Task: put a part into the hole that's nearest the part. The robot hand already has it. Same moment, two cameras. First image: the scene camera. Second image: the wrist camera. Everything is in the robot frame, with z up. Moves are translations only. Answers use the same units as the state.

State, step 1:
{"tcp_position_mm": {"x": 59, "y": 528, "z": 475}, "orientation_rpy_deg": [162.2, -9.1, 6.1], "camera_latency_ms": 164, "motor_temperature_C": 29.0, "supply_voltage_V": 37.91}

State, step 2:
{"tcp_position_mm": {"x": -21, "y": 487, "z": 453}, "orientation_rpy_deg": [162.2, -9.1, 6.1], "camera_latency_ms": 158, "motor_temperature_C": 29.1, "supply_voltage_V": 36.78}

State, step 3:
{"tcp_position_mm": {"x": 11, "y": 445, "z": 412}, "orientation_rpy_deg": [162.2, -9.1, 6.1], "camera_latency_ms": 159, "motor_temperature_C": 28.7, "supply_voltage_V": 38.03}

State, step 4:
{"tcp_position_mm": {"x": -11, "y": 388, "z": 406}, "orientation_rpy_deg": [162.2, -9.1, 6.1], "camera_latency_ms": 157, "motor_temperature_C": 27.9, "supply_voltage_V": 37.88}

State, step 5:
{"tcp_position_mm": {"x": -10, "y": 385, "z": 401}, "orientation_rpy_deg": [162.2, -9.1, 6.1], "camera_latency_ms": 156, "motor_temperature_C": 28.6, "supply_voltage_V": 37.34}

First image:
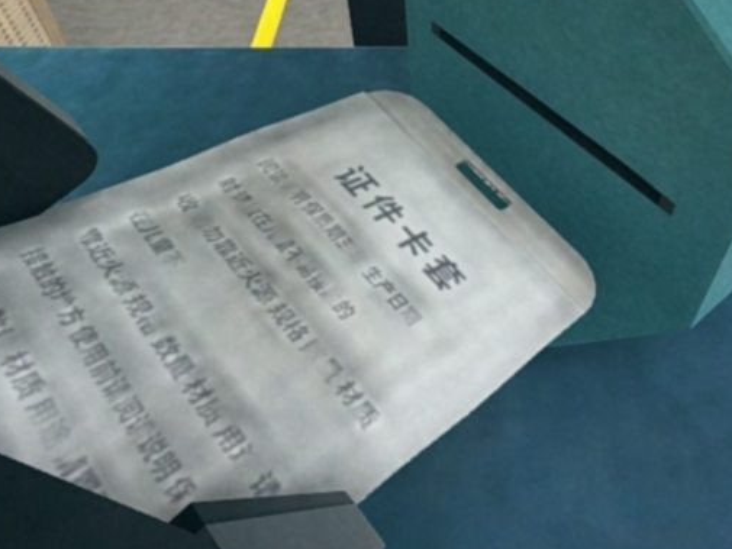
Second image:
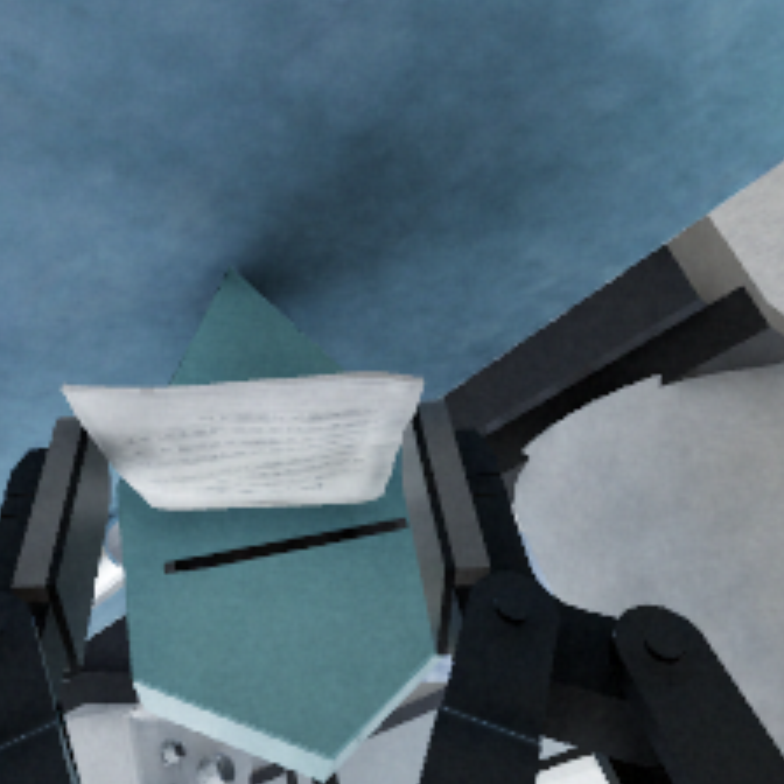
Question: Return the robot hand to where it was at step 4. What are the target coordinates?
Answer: {"x": -11, "y": 388, "z": 406}
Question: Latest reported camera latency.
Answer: 156 ms
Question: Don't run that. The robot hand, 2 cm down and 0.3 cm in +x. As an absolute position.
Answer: {"x": -7, "y": 385, "z": 381}
